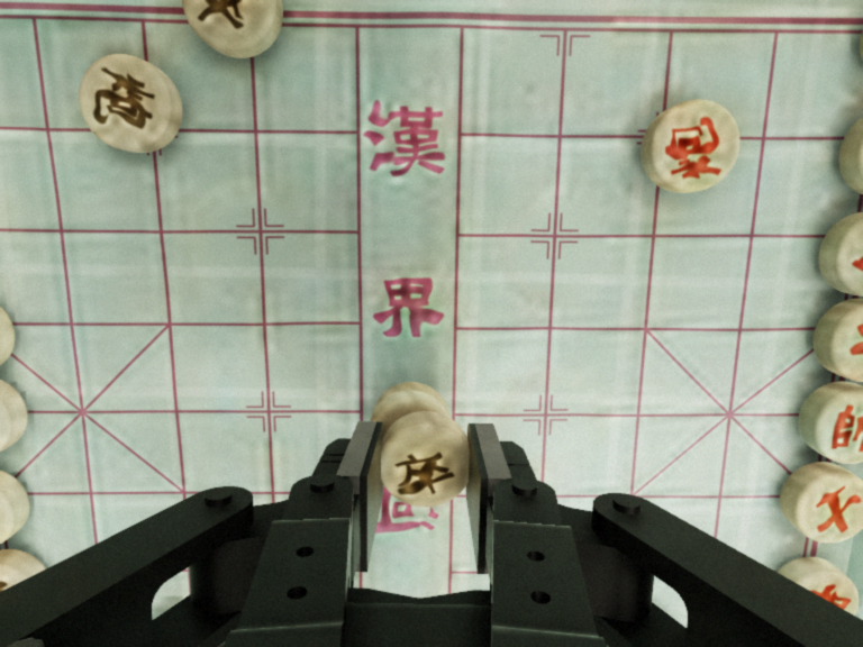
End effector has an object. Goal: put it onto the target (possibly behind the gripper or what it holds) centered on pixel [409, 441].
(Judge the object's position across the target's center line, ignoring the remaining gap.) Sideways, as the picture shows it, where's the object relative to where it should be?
Too far right
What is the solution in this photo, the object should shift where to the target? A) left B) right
A
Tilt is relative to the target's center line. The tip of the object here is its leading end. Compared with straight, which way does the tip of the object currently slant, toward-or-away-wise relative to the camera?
Toward the camera
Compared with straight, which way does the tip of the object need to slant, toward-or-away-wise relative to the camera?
Away from the camera
